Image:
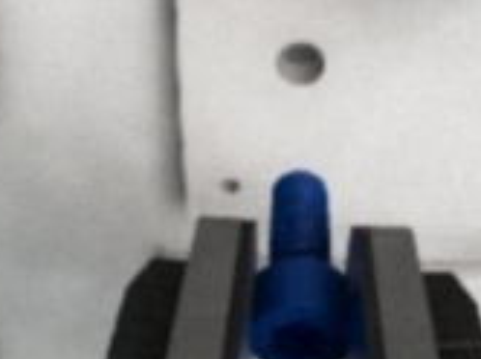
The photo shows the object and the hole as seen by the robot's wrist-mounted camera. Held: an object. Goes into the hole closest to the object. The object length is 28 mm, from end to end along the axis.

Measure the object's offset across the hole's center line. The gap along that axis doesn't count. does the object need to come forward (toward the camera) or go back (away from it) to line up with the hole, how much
forward, 5.0 mm
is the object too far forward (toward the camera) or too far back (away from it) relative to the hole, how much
too far back, 5.0 mm
